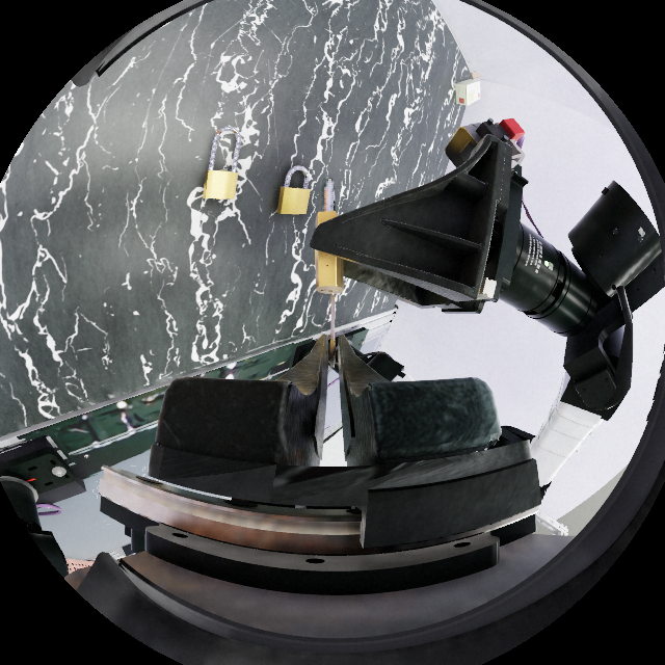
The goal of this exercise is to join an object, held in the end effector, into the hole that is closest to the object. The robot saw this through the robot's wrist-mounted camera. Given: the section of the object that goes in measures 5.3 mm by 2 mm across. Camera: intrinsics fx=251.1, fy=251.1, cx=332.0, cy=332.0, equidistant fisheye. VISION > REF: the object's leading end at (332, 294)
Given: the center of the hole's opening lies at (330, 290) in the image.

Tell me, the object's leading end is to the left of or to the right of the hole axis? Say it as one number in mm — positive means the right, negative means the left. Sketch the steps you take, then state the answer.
Leading end at (332, 294), hole at (330, 290)
Gap along the axis ≈ 2.1 mm
Pushed straight in, it lands at (332, 291)
Its miss has a component of 2.6 px to the right
Scale that way ≈ 1.74 px/mm
Offset = 2.6 / 1.74 = 1.5 mm
Answer: 1.5
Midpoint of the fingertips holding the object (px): (331, 331)
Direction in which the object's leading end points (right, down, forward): [0.00, -1.00, -0.02]
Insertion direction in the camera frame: [-0.01, -1.00, -0.09]
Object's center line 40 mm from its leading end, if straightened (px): (333, 363)
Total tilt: 4°
